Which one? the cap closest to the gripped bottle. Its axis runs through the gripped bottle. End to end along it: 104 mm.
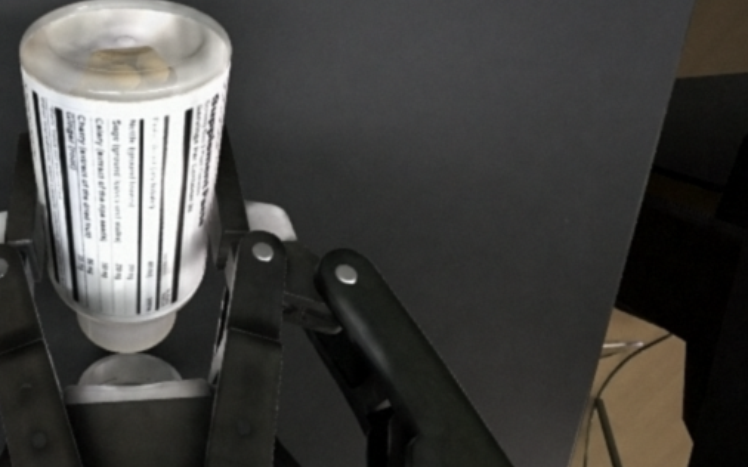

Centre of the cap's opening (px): [131, 387]
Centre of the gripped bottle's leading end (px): [126, 306]
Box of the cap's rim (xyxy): [83, 356, 178, 425]
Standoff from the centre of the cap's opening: 35.9 mm
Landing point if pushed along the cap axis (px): [126, 394]
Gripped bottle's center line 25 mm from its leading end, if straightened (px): [126, 241]
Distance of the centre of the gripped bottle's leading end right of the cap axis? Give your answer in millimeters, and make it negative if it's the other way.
-1.6
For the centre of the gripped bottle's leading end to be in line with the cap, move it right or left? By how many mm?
1.6 mm right
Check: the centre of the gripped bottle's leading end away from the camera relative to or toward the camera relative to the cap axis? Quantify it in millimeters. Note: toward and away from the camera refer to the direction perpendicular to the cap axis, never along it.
3.2 mm toward
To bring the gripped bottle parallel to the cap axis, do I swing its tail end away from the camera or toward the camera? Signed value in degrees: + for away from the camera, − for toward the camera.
+21
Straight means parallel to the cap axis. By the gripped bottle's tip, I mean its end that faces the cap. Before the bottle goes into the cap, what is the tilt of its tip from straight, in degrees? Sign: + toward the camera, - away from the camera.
-21°
